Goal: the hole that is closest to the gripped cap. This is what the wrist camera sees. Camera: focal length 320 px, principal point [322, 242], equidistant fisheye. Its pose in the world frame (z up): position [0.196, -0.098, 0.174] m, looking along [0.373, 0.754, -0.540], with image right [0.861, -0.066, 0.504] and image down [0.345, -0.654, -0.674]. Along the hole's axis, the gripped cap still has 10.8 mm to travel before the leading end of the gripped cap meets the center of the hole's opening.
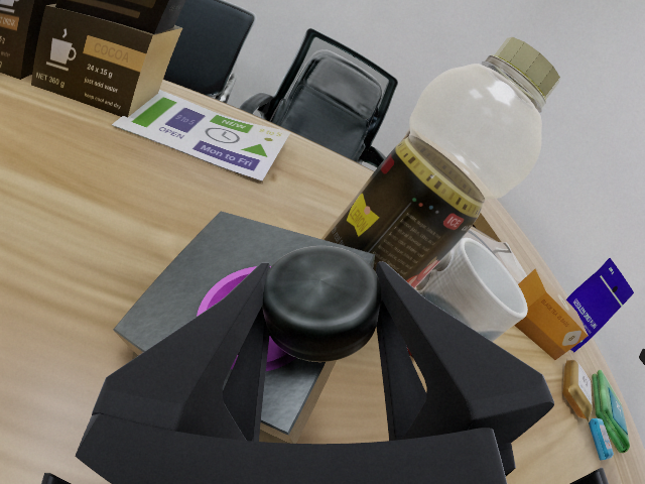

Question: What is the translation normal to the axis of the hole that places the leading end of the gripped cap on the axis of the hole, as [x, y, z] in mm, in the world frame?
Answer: [-23.1, 9.0, -13.9]
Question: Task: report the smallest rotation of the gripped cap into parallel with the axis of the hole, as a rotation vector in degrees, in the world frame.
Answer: [4, -1, 3]
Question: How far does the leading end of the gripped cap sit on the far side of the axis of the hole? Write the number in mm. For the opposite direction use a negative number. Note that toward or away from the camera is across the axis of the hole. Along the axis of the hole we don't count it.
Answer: -13.5
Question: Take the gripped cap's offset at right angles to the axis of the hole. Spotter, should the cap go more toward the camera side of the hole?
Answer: No
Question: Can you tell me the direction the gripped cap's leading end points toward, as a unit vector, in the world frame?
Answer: [0.51, -0.03, -0.86]
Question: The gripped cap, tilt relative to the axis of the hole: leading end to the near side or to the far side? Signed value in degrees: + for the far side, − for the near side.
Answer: -4.5
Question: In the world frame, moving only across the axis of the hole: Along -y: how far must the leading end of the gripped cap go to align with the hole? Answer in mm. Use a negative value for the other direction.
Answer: -9.0
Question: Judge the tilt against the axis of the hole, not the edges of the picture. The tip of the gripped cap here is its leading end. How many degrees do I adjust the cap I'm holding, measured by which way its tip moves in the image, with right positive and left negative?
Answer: 2.0°
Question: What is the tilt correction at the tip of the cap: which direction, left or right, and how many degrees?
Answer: Right, 2.0°
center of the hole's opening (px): [256, 313]
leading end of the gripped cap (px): [321, 314]
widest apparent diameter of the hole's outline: 109 px
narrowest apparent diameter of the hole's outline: 90 px
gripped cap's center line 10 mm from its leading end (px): [320, 296]
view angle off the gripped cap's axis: 38.1°
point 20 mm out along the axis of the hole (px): [246, 284]
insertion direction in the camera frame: [0.03, 0.72, 0.69]
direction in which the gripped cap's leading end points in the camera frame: [0.01, 0.78, 0.63]
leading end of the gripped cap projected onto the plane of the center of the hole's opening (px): [322, 328]
